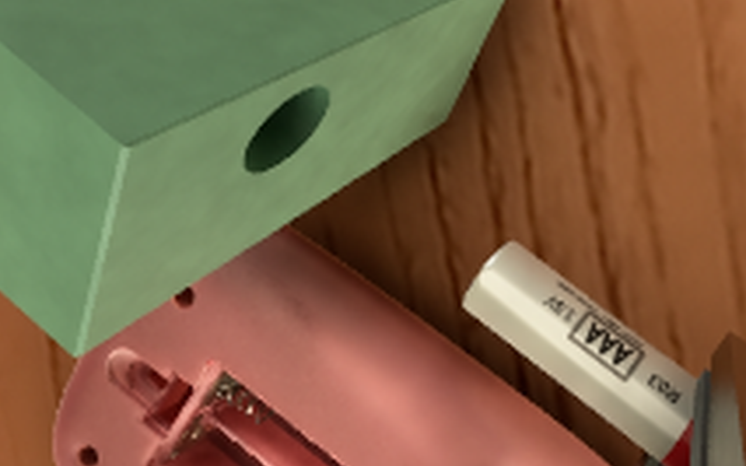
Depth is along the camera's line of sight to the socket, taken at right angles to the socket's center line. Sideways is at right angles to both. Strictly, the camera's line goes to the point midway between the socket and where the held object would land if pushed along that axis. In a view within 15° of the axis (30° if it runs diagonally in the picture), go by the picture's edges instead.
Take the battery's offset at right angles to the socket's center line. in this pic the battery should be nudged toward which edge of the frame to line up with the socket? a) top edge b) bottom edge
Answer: b

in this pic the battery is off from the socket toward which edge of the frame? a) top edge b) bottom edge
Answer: a

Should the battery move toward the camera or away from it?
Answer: away

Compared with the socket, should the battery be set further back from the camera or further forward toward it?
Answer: Further back

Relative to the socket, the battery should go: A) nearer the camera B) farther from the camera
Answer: B
